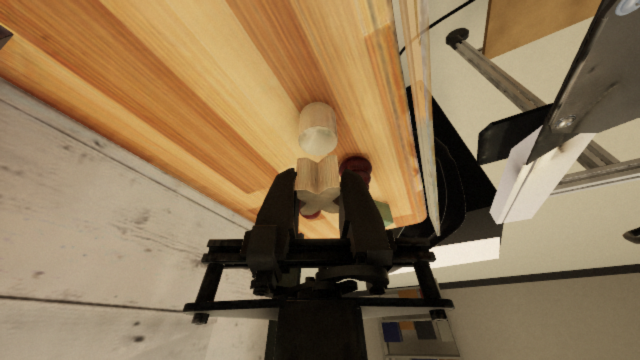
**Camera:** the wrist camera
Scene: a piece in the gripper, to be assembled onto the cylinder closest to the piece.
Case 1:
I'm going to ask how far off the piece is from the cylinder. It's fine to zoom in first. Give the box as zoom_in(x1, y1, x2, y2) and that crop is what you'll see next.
zoom_in(260, 100, 390, 230)
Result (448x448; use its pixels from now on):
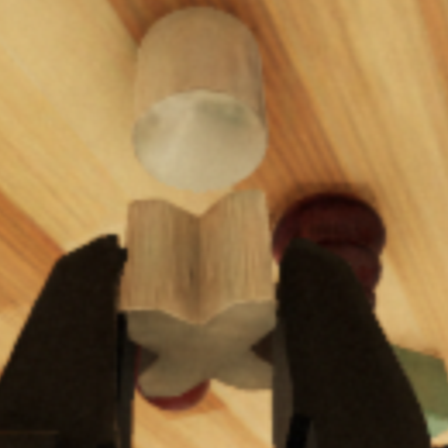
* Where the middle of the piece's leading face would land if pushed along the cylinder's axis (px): (201, 139)
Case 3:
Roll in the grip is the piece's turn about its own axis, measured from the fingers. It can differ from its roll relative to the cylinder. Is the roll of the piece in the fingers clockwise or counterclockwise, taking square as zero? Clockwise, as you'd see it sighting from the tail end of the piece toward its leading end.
Counterclockwise
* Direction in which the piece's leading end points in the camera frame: [-0.01, -0.75, 0.66]
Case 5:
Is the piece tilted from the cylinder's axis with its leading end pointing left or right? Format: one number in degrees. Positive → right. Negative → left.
0.1
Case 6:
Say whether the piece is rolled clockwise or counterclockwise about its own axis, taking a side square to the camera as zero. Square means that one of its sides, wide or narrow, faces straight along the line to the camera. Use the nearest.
Counterclockwise
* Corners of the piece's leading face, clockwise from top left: (125, 199), (265, 187), (270, 283), (149, 292)
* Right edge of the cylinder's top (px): (268, 144)
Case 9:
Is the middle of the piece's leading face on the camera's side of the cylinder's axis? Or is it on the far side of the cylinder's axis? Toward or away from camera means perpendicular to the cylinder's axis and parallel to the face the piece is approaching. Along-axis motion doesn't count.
Camera's side
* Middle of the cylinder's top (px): (200, 145)
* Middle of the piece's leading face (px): (203, 244)
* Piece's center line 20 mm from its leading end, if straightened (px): (204, 336)
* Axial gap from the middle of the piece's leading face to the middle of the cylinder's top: 29 mm
